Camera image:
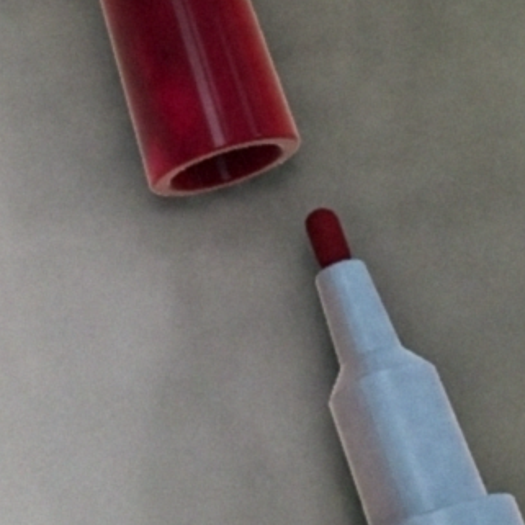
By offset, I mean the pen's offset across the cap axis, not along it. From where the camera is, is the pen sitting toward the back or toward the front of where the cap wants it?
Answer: front
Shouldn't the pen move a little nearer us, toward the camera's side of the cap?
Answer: No
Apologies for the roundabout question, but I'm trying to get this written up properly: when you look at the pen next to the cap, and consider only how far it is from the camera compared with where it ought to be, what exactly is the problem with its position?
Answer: It's too close to the camera
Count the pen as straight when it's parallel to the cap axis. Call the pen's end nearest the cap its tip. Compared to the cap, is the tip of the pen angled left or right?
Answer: Left.
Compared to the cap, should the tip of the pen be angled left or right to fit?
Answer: Right.
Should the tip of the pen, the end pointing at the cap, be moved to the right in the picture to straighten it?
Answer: Yes
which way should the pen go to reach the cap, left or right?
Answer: left
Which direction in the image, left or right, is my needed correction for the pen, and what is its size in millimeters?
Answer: Left, 7.8 mm
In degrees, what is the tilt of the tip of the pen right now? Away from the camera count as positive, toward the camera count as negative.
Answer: +11°
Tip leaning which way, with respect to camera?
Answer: Away from the camera.
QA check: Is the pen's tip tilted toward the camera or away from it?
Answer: The tip is tilted 11° away from the camera.
